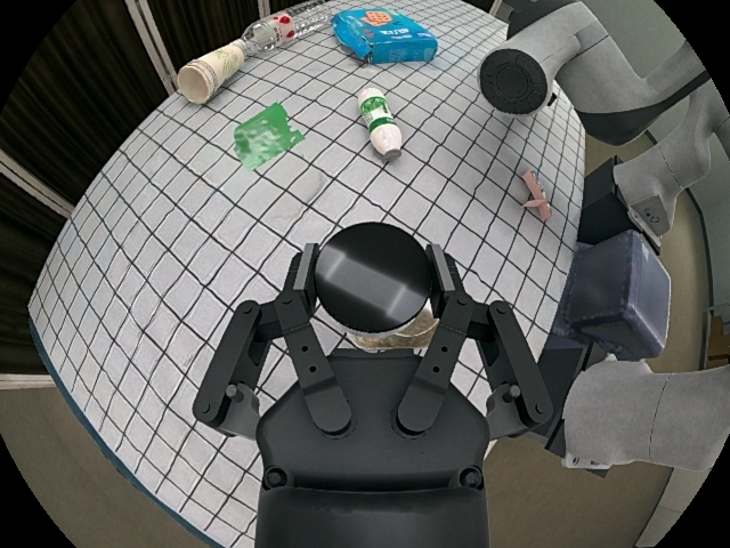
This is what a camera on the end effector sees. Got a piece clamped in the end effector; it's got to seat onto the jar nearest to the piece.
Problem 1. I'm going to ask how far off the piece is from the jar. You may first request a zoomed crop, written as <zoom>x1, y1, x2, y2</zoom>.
<zoom>240, 190, 500, 450</zoom>
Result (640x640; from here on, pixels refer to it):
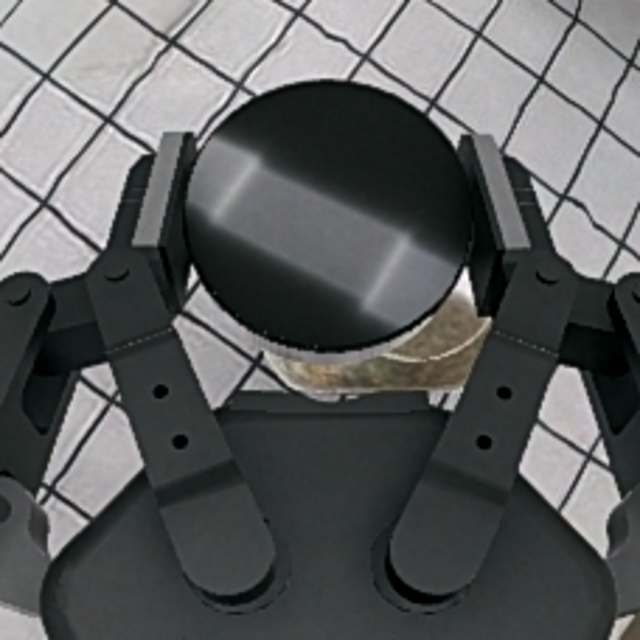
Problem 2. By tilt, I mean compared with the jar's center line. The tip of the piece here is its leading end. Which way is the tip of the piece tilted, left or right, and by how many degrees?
Right, 6.2 degrees
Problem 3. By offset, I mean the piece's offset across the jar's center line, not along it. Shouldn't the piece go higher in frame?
No
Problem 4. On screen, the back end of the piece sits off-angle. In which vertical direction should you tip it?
Down
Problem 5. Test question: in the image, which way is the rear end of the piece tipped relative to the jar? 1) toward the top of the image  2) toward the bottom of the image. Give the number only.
1
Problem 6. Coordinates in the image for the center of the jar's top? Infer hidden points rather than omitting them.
(420,269)
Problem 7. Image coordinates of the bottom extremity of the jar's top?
(422,360)
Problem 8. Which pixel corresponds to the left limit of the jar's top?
(330,268)
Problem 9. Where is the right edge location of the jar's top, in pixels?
(503,270)
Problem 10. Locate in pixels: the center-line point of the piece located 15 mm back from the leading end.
(329,207)
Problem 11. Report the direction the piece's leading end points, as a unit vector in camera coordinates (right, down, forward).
[0.00, 0.37, 0.93]
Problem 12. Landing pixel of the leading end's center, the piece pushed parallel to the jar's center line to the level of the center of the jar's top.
(311,256)
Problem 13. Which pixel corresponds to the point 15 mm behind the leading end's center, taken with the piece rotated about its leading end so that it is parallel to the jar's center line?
(337,217)
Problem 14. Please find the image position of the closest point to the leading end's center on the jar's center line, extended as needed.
(457,248)
